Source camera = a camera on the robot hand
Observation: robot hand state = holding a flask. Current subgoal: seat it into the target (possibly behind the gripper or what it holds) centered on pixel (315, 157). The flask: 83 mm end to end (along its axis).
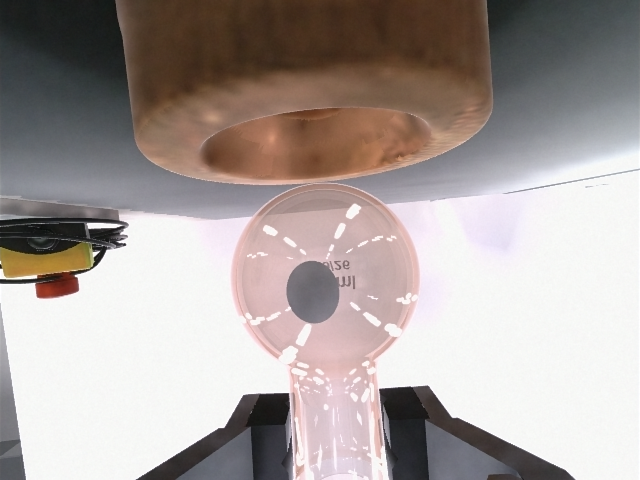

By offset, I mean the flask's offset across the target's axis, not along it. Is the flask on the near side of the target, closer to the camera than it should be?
No

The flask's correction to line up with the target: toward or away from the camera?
Toward

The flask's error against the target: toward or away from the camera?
Away

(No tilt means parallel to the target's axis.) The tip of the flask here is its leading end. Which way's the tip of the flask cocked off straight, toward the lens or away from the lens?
Away

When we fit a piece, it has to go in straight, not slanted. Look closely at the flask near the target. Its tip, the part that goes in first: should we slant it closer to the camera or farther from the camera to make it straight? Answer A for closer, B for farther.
A

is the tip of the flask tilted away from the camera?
yes
